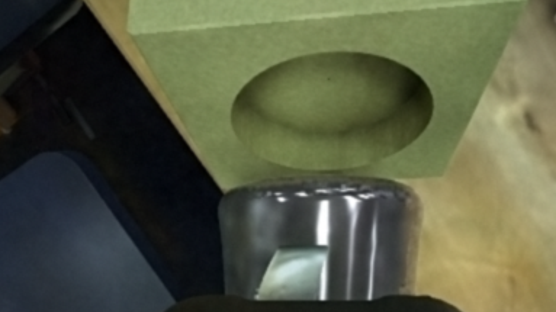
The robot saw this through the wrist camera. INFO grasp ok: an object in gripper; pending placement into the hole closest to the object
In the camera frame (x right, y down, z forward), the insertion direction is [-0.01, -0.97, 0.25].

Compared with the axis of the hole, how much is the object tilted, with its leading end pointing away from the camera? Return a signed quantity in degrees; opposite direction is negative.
-15
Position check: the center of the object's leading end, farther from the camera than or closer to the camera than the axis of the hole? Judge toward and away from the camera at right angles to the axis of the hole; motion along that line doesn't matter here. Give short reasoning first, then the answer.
Leading end at (320, 191), hole at (330, 123)
Gap along the axis ≈ 31.2 mm
Pushed straight in, it lands at (318, 119)
Its miss has a component of 4.5 px closer to the camera
Scale that way ≈ 1.43 px/mm
Offset = 4.5 / 1.43 = 3.1 mm
Answer: Closer
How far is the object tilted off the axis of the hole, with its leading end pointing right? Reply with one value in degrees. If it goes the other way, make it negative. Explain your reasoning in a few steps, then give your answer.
Leading end at (320, 191)
30 mm back along its center line: (320, 270)
If it were straight, that would be at (322, 267)
The difference has a component of 2.5 px left
At about 2.68 px/mm, that's 2.5 / 2.68 = 0.9 mm
Its tail end leans asin(0.9 / 30) = 2° that way, so its leading end points right
Answer: 2
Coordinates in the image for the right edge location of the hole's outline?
(431, 118)
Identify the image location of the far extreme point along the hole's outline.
(330, 170)
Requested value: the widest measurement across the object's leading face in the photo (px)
186 px
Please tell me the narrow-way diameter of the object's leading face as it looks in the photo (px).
34 px
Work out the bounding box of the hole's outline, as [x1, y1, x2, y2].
[230, 52, 432, 170]
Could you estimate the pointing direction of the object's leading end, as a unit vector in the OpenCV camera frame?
[0.00, -1.00, 0.00]
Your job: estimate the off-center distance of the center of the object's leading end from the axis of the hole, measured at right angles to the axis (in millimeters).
5.7 mm
